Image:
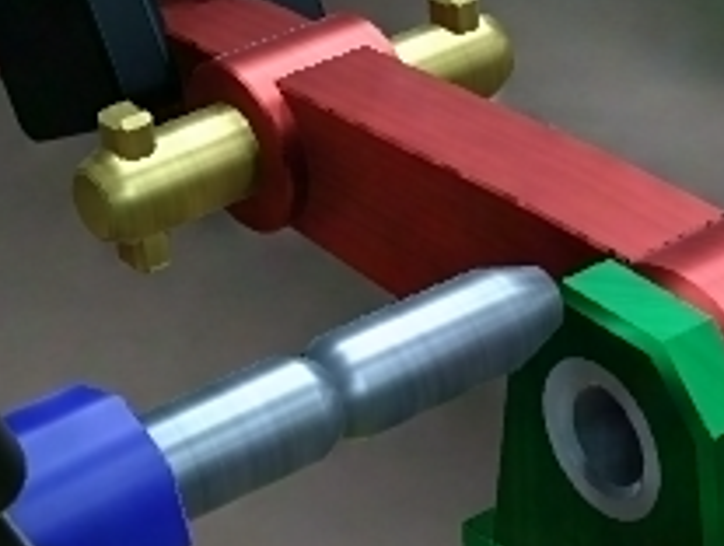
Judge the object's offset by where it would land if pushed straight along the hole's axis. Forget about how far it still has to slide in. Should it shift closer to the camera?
No
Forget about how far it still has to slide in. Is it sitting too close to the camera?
Yes
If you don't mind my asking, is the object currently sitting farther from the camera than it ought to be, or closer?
closer
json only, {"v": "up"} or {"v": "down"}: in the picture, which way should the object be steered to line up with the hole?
{"v": "down"}
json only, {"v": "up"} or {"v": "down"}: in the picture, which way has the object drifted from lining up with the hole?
{"v": "up"}
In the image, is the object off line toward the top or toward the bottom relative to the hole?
Toward the top
